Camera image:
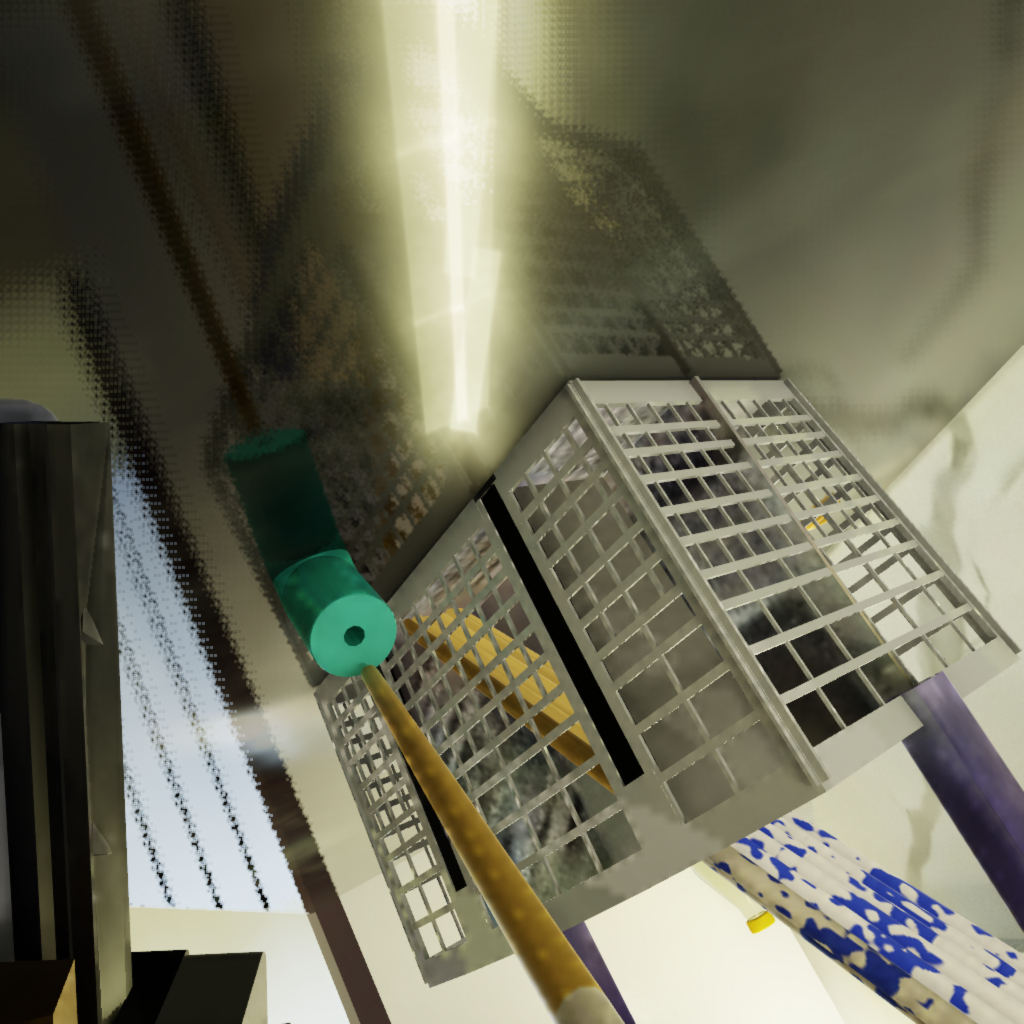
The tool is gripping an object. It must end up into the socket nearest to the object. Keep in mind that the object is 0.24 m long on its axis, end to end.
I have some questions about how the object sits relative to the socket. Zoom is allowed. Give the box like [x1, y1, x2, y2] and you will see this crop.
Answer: [320, 580, 480, 740]
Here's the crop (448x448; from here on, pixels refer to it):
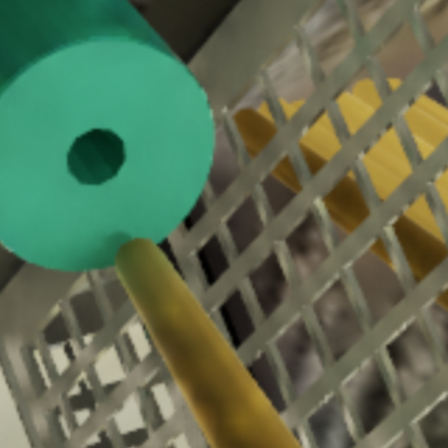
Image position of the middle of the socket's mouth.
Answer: (96, 157)
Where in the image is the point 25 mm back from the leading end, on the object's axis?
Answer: (187, 338)
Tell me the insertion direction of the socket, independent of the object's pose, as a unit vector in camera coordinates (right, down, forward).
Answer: [-0.43, -0.26, 0.86]
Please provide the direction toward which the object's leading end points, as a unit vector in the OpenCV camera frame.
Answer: [-0.33, -0.12, 0.94]
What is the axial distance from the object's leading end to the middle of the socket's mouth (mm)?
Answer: 3.7
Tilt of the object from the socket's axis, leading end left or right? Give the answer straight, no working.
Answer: right
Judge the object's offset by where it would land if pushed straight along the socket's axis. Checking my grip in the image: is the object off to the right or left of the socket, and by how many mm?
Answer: Right, 2.5 mm
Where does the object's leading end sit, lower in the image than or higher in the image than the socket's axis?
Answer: lower
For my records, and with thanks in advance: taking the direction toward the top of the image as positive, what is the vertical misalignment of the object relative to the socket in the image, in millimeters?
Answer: -9.8 mm
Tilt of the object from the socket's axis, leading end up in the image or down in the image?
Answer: down
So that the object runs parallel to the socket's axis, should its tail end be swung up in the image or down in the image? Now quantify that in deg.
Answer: 8.9° down
